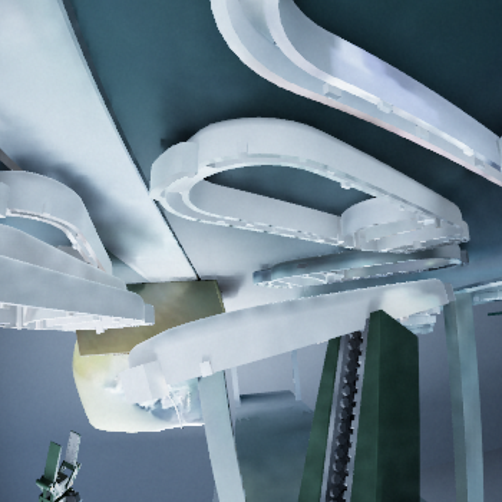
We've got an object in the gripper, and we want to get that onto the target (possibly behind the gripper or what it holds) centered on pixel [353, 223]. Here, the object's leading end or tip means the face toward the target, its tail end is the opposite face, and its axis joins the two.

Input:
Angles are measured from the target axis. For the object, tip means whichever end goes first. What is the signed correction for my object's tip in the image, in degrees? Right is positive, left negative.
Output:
10°
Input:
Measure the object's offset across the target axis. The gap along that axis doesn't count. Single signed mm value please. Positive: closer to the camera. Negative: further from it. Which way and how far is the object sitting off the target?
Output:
3.8
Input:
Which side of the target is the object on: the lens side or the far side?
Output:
the lens side
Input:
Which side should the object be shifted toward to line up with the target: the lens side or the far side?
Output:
the far side
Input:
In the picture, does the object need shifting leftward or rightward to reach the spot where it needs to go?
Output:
It needs shifting rightward.
